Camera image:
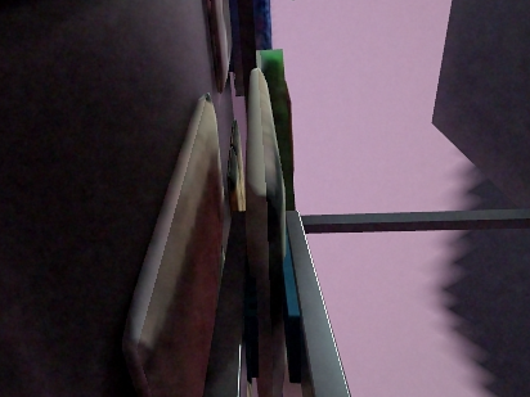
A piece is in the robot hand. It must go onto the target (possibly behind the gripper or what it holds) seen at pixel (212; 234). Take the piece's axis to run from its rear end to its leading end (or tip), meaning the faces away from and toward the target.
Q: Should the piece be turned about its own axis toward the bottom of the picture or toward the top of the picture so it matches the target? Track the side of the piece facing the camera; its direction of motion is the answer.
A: Down

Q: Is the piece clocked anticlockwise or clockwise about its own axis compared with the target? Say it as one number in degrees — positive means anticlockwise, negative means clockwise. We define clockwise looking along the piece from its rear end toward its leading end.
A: -6

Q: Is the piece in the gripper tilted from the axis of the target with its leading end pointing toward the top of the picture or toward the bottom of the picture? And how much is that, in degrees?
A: Up, 1°

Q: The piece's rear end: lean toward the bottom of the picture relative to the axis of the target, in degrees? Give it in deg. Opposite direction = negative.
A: 1

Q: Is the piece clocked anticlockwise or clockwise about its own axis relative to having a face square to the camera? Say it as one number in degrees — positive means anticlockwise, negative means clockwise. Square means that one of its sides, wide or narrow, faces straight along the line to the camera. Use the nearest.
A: 32

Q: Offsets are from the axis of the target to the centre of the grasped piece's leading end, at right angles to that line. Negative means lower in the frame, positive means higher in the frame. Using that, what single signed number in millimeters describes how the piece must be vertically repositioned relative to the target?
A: -29 mm

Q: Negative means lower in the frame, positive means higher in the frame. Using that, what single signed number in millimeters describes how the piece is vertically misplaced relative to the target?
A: +29 mm
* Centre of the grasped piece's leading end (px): (250, 177)
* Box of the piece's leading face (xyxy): [242, 73, 254, 386]
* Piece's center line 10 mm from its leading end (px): (268, 177)
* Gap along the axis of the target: 23 mm
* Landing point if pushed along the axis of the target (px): (209, 179)
